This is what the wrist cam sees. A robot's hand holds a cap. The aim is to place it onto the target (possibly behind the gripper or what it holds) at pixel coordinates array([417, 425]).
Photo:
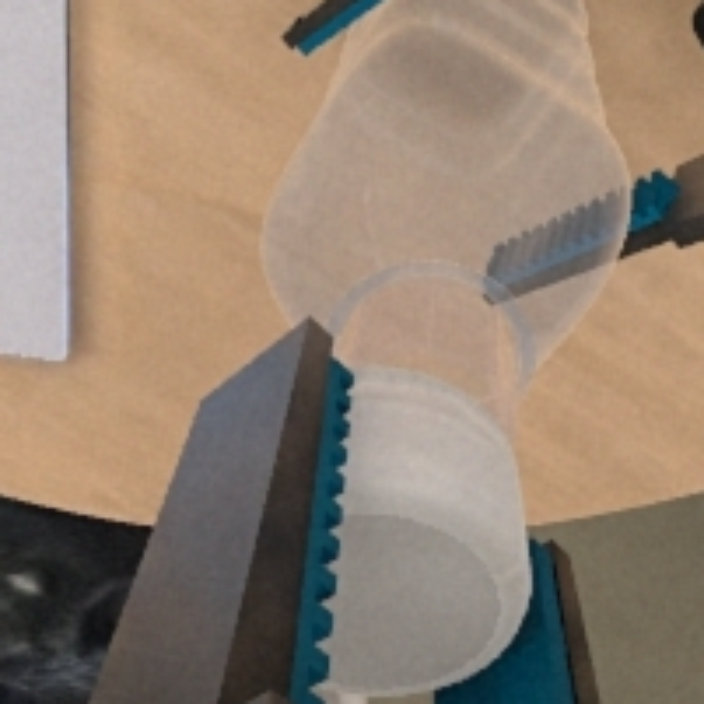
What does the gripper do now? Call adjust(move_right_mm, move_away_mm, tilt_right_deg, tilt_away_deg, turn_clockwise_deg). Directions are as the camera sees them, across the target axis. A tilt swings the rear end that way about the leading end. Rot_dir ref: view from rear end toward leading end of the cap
adjust(4.5, 7.0, -4, -1, 0)
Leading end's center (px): (376, 466)
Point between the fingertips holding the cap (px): (392, 486)
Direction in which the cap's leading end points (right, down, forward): [0.07, -0.56, 0.83]
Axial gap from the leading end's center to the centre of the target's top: 18 mm
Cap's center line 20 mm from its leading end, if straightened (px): (357, 591)
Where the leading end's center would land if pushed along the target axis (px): (390, 379)
